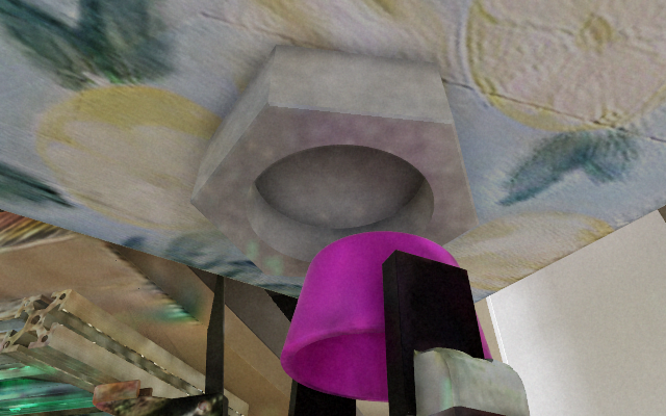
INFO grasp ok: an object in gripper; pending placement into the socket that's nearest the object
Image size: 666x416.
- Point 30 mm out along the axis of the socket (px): (342, 300)
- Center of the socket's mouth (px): (339, 214)
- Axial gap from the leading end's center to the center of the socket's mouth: 0.0095 m
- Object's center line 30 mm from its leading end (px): (384, 357)

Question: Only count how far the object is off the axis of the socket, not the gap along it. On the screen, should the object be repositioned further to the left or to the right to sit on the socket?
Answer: It should be repositioned further to the left.

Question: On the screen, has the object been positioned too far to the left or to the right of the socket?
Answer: It has been positioned too far to the right.
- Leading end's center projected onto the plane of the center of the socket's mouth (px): (380, 246)
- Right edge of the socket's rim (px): (433, 208)
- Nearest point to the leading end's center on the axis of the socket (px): (340, 239)

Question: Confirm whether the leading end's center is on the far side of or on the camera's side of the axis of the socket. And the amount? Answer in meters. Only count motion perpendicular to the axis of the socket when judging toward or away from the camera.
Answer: Far side, 0.0187 m

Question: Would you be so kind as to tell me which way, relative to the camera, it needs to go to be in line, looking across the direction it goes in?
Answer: Toward the camera
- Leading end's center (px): (382, 269)
